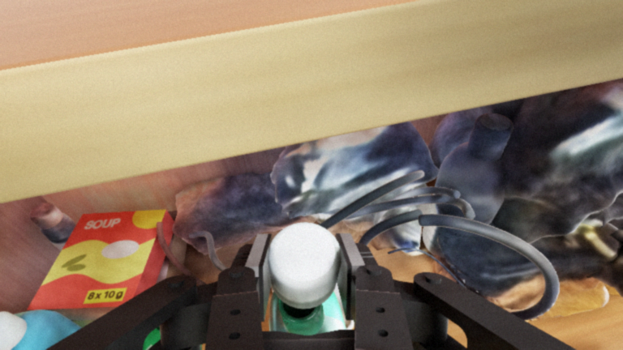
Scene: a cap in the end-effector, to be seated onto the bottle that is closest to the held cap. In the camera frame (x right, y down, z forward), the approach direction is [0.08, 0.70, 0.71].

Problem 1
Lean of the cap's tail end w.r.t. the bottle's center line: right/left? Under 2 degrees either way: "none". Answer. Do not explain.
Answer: Right

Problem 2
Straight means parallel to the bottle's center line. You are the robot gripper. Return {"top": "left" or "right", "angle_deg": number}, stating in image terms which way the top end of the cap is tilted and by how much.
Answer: {"top": "right", "angle_deg": 5}

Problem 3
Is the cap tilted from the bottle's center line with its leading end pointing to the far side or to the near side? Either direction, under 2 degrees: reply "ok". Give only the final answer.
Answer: Far side

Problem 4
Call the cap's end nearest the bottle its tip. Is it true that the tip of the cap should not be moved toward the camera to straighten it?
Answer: No

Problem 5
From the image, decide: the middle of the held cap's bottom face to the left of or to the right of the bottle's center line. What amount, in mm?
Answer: 4.8 mm right

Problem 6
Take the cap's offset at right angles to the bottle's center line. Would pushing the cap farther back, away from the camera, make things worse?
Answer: Yes

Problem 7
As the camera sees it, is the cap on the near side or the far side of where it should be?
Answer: the far side
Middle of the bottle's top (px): (299, 300)
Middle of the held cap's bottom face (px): (304, 274)
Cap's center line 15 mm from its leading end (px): (304, 260)
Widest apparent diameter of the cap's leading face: 66 px
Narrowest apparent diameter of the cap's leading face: 64 px
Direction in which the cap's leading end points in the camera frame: [-0.03, 0.63, 0.77]
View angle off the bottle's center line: 25 degrees
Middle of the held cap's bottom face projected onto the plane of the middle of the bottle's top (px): (308, 296)
